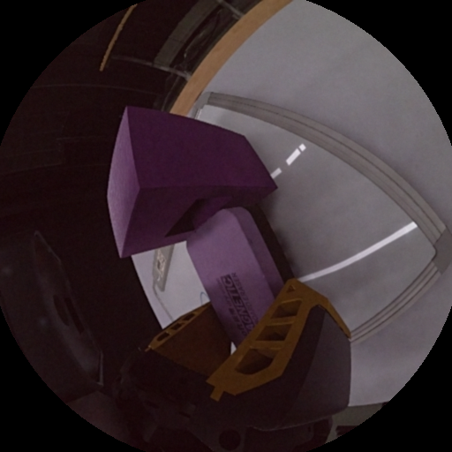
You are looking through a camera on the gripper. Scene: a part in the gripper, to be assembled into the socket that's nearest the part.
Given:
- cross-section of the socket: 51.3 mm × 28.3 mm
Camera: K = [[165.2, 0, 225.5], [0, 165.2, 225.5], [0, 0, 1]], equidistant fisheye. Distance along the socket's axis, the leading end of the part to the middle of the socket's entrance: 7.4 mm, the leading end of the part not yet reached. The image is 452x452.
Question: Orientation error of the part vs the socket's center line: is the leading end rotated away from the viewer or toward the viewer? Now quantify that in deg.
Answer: 0°
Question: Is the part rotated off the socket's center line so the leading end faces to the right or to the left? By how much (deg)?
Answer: 0°
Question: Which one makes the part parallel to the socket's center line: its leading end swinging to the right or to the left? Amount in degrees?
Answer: 0°
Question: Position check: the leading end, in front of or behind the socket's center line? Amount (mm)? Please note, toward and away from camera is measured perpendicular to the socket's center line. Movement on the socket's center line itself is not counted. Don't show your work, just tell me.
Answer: 2.4 mm in front
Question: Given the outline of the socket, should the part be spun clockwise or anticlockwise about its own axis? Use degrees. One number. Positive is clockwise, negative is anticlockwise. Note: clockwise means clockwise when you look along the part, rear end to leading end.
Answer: -2
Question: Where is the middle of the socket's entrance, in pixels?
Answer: (195, 218)
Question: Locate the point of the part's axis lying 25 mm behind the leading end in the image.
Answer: (234, 256)
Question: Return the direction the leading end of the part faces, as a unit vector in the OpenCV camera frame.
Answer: [-0.42, -0.89, 0.18]
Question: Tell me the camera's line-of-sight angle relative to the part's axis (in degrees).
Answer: 76
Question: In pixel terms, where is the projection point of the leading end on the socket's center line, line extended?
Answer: (199, 228)
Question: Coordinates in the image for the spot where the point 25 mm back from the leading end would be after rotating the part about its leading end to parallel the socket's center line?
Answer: (233, 256)
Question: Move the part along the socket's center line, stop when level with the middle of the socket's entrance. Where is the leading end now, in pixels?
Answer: (212, 210)
